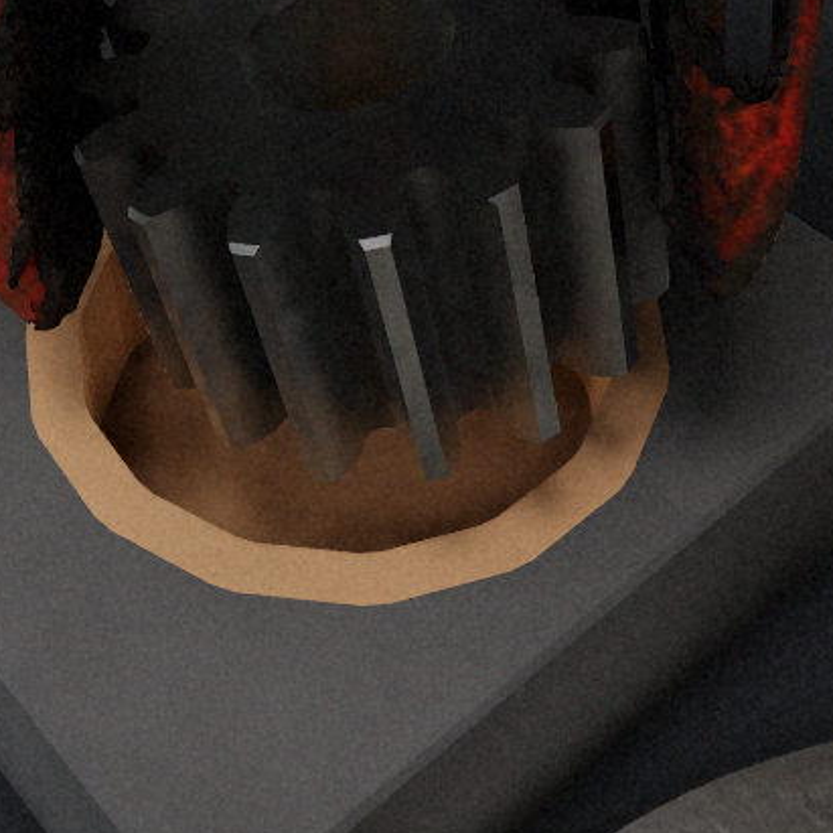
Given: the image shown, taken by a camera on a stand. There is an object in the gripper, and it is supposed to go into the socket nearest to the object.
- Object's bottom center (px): (405, 276)
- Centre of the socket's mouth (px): (343, 325)
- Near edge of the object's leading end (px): (410, 486)
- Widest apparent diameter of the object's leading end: 516 px
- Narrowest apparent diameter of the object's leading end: 370 px
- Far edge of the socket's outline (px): (345, 145)
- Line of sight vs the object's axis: 44°
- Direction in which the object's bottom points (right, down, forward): [0.22, 0.71, 0.67]
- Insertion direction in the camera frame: [0.05, 0.71, 0.70]
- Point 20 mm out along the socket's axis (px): (338, 160)
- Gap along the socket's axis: 10.1 mm
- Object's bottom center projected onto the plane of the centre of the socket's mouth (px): (404, 356)
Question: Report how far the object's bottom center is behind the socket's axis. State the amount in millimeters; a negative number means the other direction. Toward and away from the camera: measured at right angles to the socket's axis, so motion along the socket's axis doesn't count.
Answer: -3.6
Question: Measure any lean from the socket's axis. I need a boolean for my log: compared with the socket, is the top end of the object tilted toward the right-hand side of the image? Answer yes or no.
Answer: no
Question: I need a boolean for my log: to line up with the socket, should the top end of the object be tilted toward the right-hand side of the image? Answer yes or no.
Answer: yes
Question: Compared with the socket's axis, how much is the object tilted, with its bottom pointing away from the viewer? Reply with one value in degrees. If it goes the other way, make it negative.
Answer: -1
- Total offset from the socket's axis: 6.4 mm
